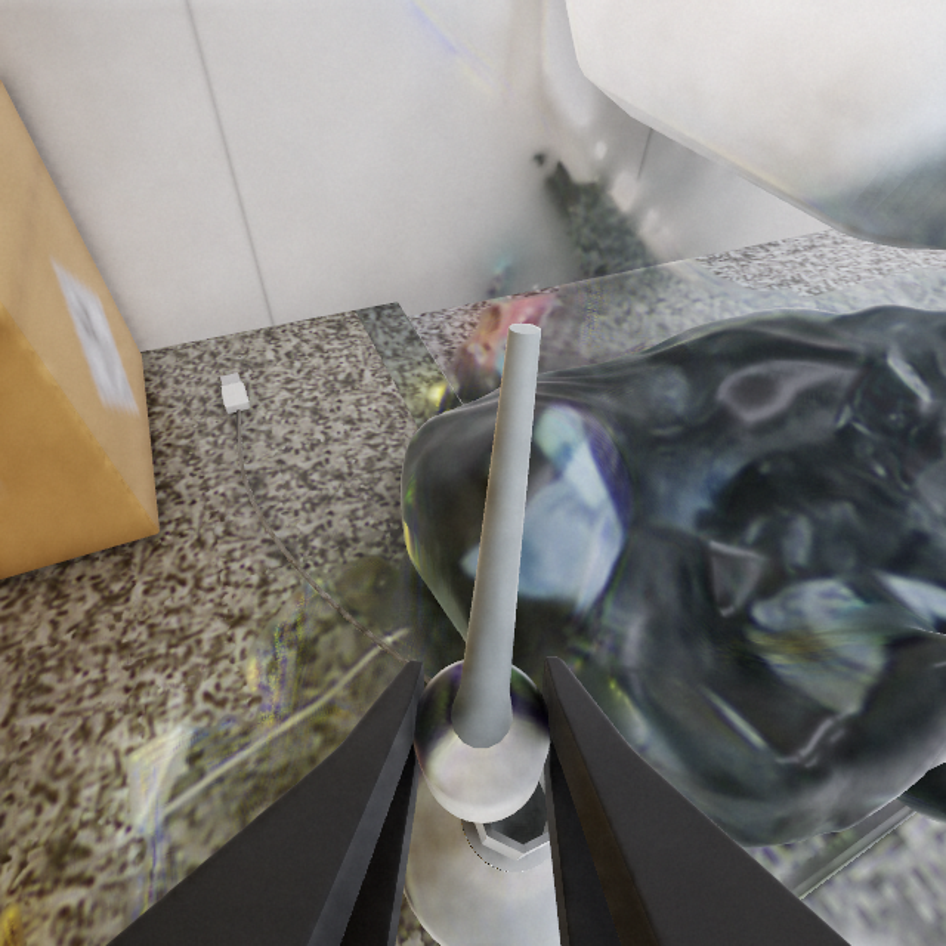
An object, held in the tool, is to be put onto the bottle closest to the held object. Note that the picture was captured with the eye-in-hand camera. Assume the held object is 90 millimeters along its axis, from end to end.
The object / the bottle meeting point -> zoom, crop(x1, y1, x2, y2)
crop(290, 600, 630, 940)
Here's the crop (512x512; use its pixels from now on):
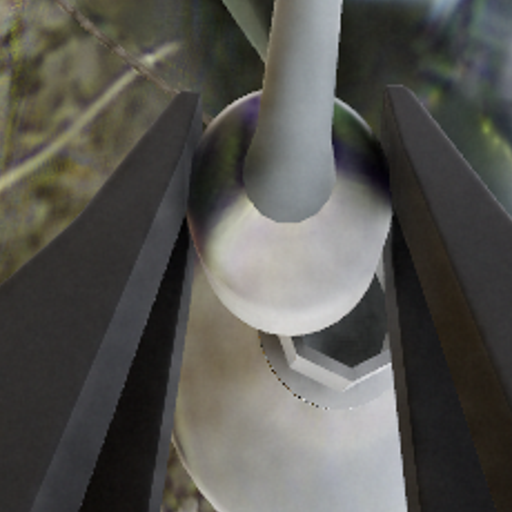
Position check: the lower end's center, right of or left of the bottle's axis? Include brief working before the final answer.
Lower end at x=289, y=227, bottle at x=347, y=293
Gap along the axis ≈ 6.0 mm
Pushed straight on, it lands at x=286, y=238
Its miss has a component of 59.6 px left
Scale that way ≈ 7.1 px/mm
Offset = 59.6 / 7.1 = 8.4 mm
Answer: left
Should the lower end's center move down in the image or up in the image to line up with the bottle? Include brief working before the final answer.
Lower end at x=289, y=227, bottle at x=347, y=293
Gap along the axis ≈ 6.0 mm
Pushed straight on, it lands at x=286, y=238
Its miss has a component of 54.9 px up in the image
Scale that way ≈ 8.04 px/mm
Offset = 54.9 / 8.04 = 6.8 mm
Answer: down
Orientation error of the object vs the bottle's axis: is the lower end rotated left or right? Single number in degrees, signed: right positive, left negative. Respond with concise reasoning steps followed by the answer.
Lower end at x=289, y=227
50 mm back along its center line: x=288, y=81
If it were straight, that would be at x=326, y=88
The difference has a component of 37.6 px left
At about 11.04 px/mm, that's 37.6 / 11.04 = 3.4 mm
Its rear end leans asin(3.4 / 50) = 4° that way, so its lower end points right
Answer: +4
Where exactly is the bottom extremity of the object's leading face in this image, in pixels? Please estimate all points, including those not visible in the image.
x=290, y=335
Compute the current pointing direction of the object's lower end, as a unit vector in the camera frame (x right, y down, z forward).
[0.01, 0.66, 0.75]
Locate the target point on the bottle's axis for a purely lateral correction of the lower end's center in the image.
x=353, y=285
